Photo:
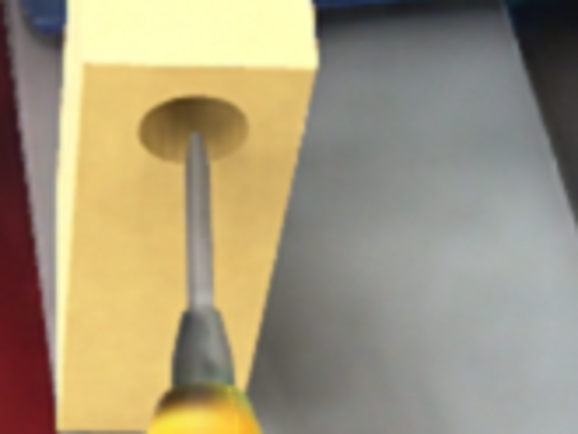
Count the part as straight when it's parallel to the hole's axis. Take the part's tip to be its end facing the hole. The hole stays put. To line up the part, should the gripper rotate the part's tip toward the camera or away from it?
Rotate the tip 6° away from the camera.
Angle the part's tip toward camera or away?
away
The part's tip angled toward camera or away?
toward
